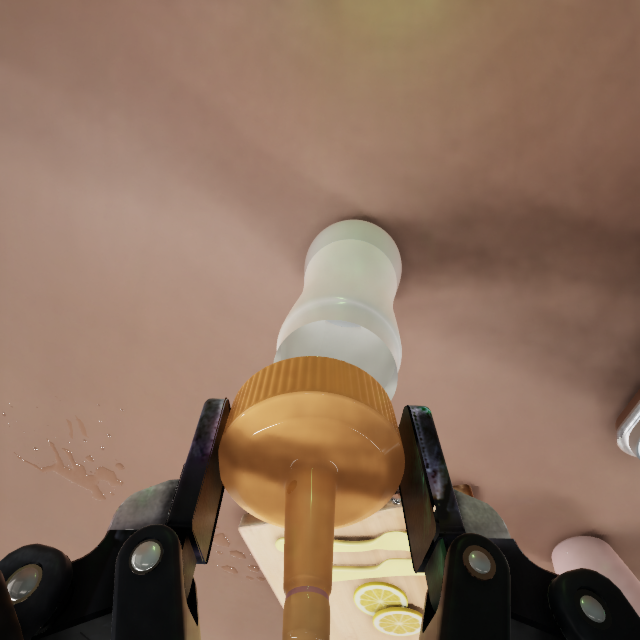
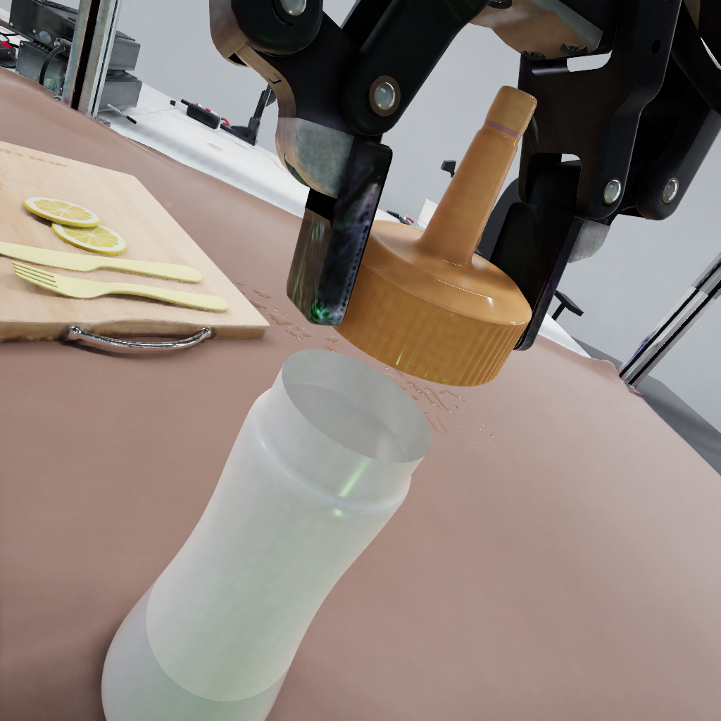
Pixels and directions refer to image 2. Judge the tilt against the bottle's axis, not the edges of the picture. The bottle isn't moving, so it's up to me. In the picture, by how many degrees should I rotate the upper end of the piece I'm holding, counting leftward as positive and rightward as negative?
-6°
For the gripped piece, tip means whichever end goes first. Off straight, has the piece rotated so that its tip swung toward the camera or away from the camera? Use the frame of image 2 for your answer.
Away from the camera
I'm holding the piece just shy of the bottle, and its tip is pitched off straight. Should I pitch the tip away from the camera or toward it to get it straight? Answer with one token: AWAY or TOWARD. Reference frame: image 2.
TOWARD
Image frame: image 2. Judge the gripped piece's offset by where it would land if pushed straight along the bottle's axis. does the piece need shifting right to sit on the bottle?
no
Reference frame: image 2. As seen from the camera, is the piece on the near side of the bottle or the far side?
far
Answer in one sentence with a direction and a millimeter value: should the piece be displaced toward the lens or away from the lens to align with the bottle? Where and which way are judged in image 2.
It should be displaced 6.1 mm toward the lens.
